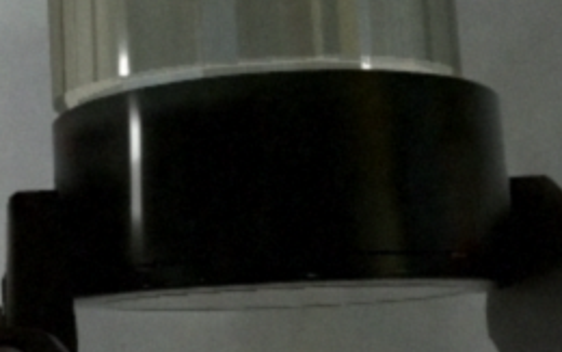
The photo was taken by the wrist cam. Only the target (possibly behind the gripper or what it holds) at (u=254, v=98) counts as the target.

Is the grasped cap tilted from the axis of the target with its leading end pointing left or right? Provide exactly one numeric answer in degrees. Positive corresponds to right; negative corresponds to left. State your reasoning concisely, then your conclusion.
Leading end at [271, 117]
20 mm back along its center line: [282, 280]
If it were straight, that would be at [283, 280]
The difference has a component of 1.3 px left
At about 8.38 px/mm, that's 1.3 / 8.38 = 0.2 mm
Its back end leans asin(0.2 / 20) = 1° that way, so its leading end points right
=> 1
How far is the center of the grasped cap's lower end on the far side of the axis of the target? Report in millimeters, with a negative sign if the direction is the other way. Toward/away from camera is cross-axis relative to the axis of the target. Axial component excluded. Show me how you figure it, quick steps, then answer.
Leading end at [271, 117], target at [254, 98]
Gap along the axis ≈ 3.0 mm
Pushed straight on, it lands at [269, 94]
Its miss has a component of 2.9 px toward the camera
Scale that way ≈ 1.33 px/mm
Offset = 2.9 / 1.33 = 2.2 mm
=> -2.2
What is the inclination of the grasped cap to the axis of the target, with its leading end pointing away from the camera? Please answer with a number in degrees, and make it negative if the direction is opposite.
2
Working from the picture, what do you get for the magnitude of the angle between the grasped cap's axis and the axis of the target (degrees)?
2°
